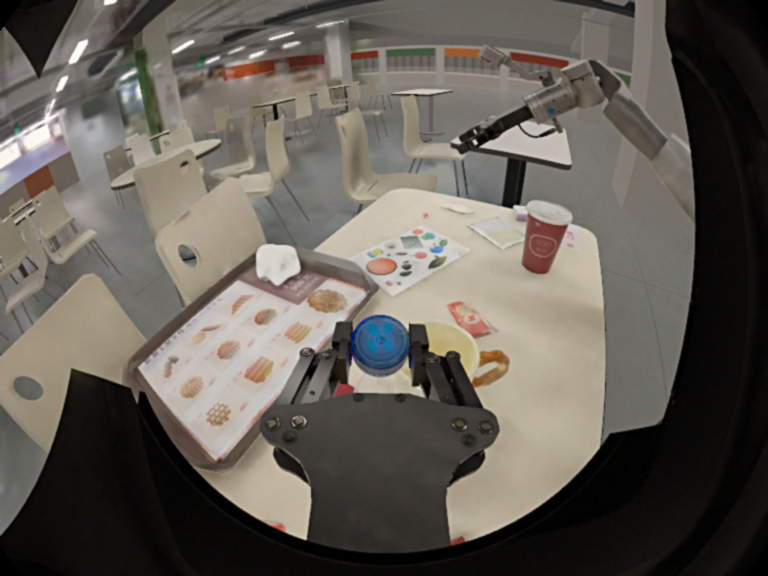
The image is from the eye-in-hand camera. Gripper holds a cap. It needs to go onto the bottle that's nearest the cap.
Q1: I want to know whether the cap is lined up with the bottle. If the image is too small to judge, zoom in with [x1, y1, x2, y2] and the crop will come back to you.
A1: [320, 280, 450, 410]
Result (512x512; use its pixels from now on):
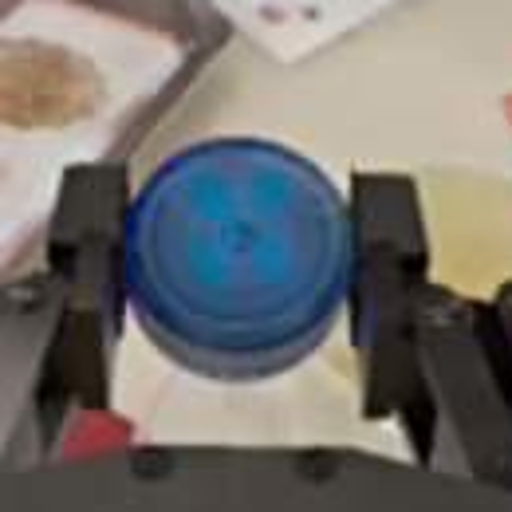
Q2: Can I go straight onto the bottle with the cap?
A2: Not yet. Tilt the cap's tail end 4 deg left and 20 deg away from the camera, pivoting on its lower end. Shift the cap 9.6 mm right and 2.2 mm towards the camera. Then push it straight on.
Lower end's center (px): [236, 279]
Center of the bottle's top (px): [304, 338]
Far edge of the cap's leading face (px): [234, 179]
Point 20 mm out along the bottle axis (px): [303, 253]
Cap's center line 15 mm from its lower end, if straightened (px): [230, 209]
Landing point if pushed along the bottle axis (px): [240, 329]
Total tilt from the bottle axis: 20 deg
